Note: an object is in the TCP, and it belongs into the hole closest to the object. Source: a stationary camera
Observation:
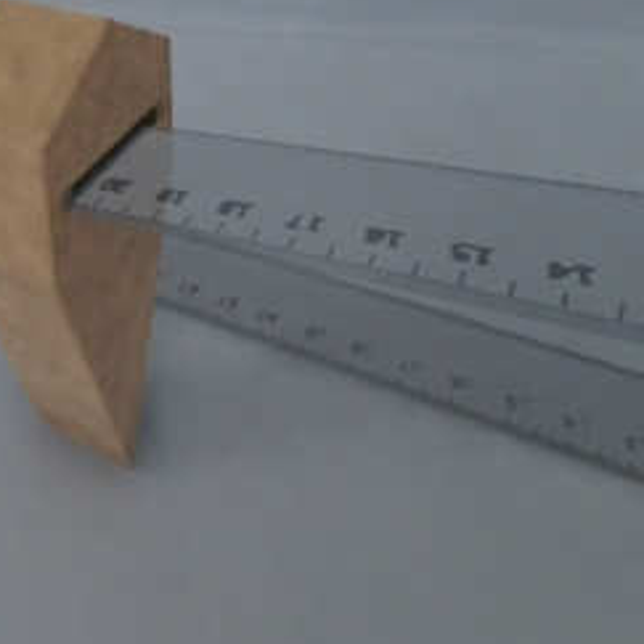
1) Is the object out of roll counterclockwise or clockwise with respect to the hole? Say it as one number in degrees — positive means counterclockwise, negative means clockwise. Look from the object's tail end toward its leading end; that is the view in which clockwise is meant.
0

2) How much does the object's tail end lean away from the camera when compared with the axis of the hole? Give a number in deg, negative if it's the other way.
-5

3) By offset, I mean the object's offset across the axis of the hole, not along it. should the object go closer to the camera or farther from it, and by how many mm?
farther from the camera, 2.8 mm

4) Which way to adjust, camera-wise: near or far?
Far.
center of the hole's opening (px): (116, 152)
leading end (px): (107, 166)
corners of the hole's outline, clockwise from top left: (71, 186), (155, 104), (156, 122), (72, 206)
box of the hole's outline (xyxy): [71, 104, 156, 206]
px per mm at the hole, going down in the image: 5.8

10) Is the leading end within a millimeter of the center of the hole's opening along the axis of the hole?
yes
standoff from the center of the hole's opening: 0.3 mm
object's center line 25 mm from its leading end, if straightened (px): (252, 211)
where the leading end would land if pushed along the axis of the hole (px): (105, 165)
